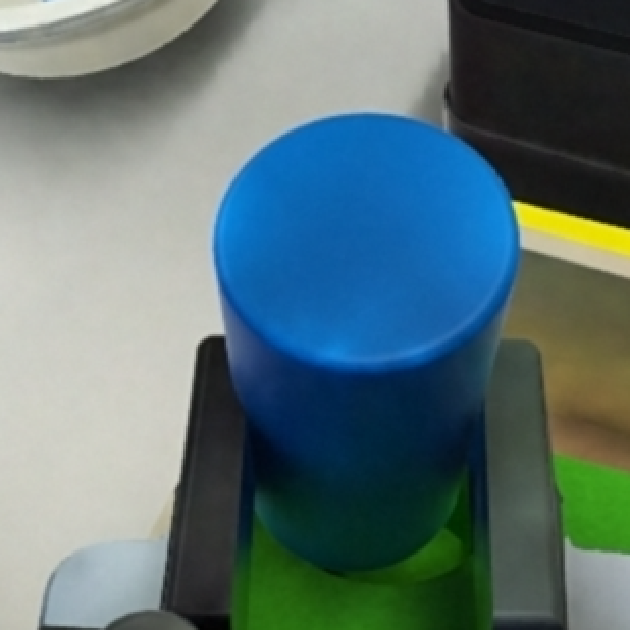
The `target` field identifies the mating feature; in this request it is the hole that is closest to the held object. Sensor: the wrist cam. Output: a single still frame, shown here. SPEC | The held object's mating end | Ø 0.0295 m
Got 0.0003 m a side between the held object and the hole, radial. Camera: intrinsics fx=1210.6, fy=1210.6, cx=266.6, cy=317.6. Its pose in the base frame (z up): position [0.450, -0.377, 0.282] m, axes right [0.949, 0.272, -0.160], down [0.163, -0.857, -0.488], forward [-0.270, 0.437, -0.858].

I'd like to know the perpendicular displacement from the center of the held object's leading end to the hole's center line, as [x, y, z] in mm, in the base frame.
[3.8, 1.4, -0.8]
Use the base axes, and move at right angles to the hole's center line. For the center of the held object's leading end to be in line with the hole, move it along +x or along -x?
+x
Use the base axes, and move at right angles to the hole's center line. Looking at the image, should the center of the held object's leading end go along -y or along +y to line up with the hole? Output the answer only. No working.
+y
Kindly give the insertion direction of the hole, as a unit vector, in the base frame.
[0.00, -0.48, -0.88]
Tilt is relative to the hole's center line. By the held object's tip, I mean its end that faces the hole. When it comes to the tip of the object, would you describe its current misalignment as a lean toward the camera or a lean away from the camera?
Away
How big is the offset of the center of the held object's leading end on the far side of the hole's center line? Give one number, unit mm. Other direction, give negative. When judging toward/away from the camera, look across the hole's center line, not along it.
-0.7
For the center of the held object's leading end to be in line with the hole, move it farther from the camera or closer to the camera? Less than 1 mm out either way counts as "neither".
neither
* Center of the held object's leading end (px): (353, 470)
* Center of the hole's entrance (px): (381, 506)
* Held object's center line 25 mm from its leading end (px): (356, 389)
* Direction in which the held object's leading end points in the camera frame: [0.05, 0.49, 0.87]
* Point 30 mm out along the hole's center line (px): (390, 327)
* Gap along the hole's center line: 6.8 mm
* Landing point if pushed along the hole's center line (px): (351, 508)
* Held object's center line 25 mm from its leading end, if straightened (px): (359, 317)
